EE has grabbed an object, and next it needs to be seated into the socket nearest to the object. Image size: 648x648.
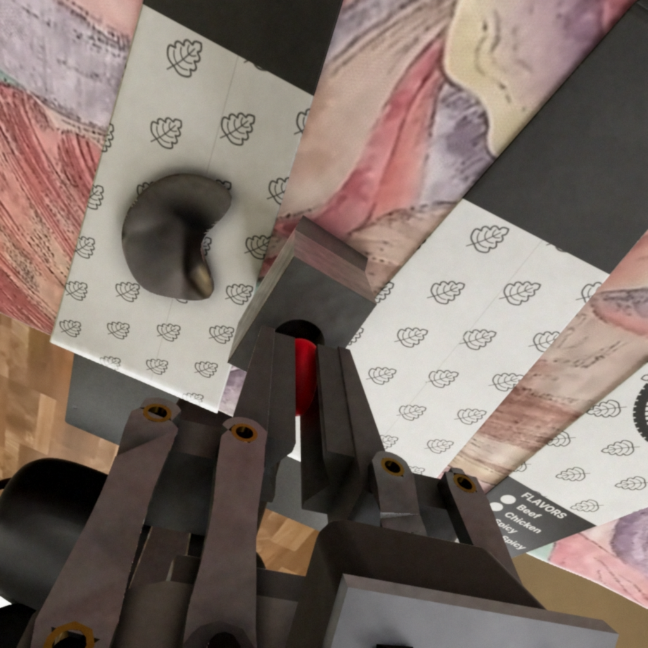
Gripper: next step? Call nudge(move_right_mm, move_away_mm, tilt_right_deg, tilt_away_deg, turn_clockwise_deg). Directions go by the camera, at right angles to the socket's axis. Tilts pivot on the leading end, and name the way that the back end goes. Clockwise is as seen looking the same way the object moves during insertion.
nudge(-0.4, 0.6, 1, -7, 0)
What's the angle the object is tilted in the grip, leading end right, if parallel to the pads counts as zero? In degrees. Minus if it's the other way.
0.4
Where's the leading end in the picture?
(298, 354)
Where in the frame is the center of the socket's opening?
(297, 343)
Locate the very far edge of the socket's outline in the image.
(297, 367)
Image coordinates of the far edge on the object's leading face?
(298, 371)
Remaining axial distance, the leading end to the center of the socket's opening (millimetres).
10 mm
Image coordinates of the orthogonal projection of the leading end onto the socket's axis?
(297, 356)
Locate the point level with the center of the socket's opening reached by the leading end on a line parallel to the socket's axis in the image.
(298, 342)
